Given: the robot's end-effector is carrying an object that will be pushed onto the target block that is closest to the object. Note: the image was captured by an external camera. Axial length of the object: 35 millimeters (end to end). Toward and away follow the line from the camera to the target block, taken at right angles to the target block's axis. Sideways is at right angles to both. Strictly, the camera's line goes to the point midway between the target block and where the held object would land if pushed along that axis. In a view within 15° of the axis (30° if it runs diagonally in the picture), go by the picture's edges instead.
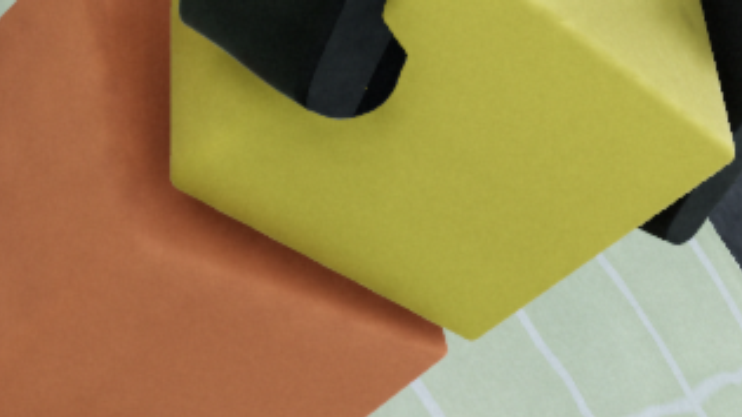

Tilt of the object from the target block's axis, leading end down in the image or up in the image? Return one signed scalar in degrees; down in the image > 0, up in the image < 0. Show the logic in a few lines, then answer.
Leading end at (323, 141)
20 mm back along its center line: (468, 24)
If it were straight, that would be at (463, 15)
The difference has a component of 9.3 px down in the image
At about 11.69 px/mm, that's 9.3 / 11.69 = 0.8 mm
Its tail end leans asin(0.8 / 20) = 2° that way, so its leading end points up in the image
=> -2

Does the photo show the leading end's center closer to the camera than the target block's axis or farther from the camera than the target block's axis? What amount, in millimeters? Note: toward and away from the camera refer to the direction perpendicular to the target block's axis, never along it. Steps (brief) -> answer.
Leading end at (323, 141), target block at (275, 152)
Gap along the axis ≈ 1.2 mm
Pushed straight on, it lands at (316, 148)
Its miss has a component of 32.0 px farther from the camera
Scale that way ≈ 5.59 px/mm
Offset = 32.0 / 5.59 = 5.7 mm
=> 5.7 mm farther

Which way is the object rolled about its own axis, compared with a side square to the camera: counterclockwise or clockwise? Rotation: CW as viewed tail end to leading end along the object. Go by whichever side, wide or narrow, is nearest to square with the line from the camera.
counterclockwise

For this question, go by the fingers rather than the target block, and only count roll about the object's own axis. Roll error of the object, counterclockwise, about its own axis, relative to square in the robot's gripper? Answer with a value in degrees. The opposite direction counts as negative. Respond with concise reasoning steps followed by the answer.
Across its leading end, its midline runs from (165, 47) to (458, 221)
Square in the fingers, that would run from (169, 80) to (452, 192)
So it's rolled about 13° clockwise
=> -13

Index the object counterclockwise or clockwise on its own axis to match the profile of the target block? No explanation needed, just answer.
counterclockwise

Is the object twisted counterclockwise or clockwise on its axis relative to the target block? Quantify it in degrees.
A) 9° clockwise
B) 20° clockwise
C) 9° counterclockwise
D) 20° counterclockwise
A

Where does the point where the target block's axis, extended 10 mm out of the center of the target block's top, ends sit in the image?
(344, 89)

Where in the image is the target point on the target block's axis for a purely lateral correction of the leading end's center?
(283, 145)
